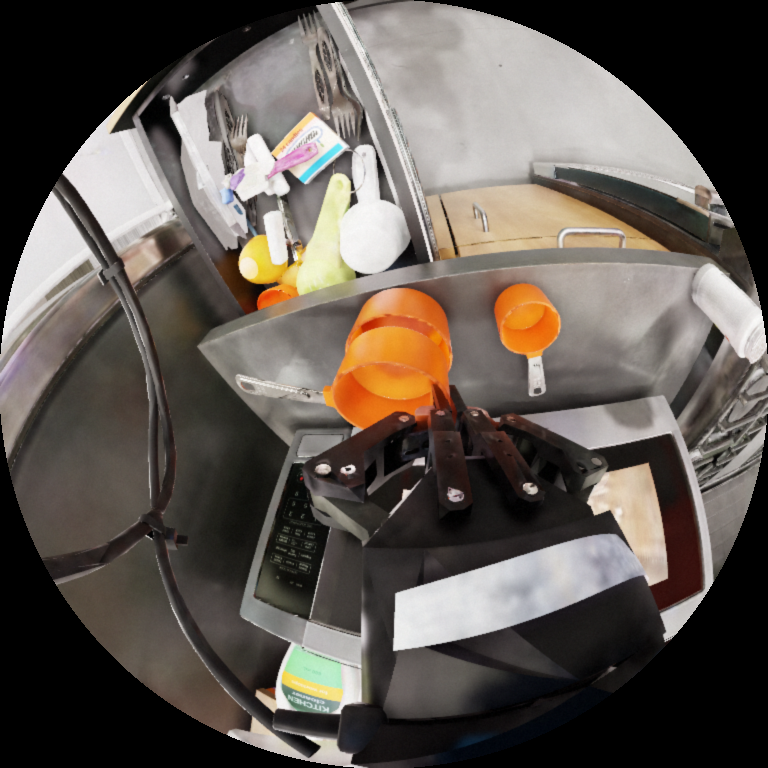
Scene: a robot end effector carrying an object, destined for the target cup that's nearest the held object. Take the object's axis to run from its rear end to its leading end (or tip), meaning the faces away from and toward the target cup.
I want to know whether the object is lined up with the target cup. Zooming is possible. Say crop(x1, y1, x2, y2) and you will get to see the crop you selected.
crop(300, 210, 550, 460)
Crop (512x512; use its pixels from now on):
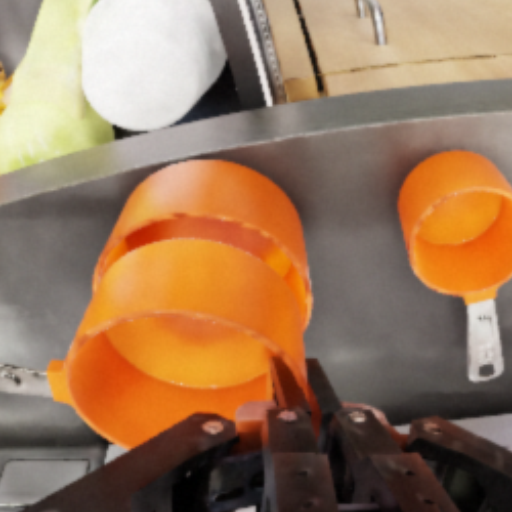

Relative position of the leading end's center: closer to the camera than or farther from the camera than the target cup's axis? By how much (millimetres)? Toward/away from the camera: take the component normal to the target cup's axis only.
19.2 mm closer

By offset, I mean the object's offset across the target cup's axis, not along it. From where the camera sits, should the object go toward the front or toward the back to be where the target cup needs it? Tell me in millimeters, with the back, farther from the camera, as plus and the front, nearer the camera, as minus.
+19.2 mm

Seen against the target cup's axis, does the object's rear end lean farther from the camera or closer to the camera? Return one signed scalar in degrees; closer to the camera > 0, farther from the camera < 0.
0
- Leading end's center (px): (196, 321)
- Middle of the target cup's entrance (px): (200, 305)
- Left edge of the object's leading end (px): (94, 305)
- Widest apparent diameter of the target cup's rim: 208 px
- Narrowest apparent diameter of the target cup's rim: 152 px
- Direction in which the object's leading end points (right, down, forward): [0.14, -0.74, 0.66]
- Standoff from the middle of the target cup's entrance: 28.2 mm
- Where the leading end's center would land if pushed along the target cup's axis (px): (204, 268)
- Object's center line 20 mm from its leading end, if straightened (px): (189, 366)
